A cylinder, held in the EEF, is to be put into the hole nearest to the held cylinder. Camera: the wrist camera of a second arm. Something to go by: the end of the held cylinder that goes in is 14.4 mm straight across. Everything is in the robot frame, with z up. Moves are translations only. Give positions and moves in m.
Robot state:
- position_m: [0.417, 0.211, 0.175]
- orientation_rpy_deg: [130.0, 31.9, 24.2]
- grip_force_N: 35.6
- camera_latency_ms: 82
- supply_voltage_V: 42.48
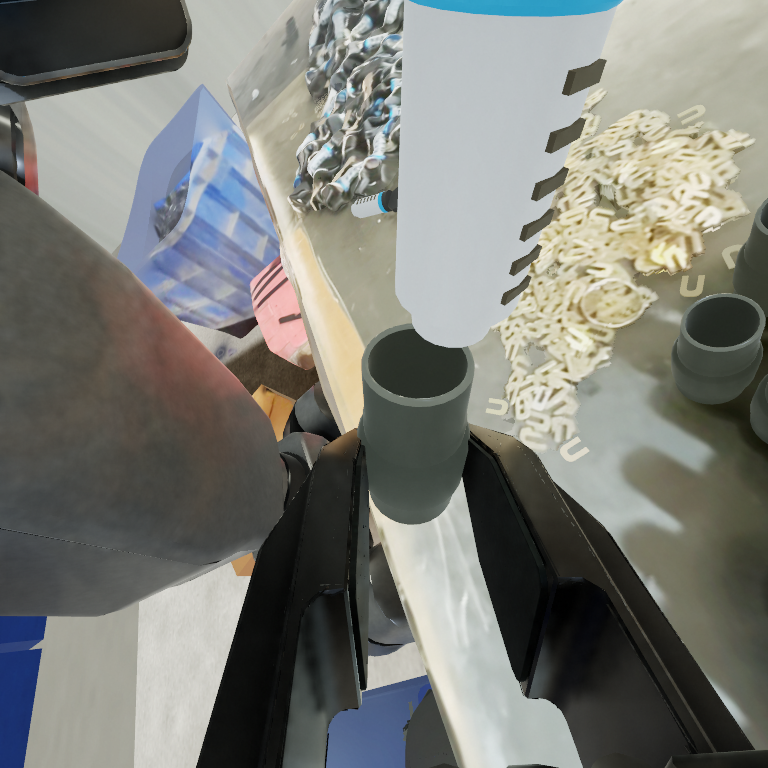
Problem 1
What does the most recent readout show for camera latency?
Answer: 82 ms
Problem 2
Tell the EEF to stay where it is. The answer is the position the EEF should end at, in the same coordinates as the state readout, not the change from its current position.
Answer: [0.417, 0.211, 0.175]
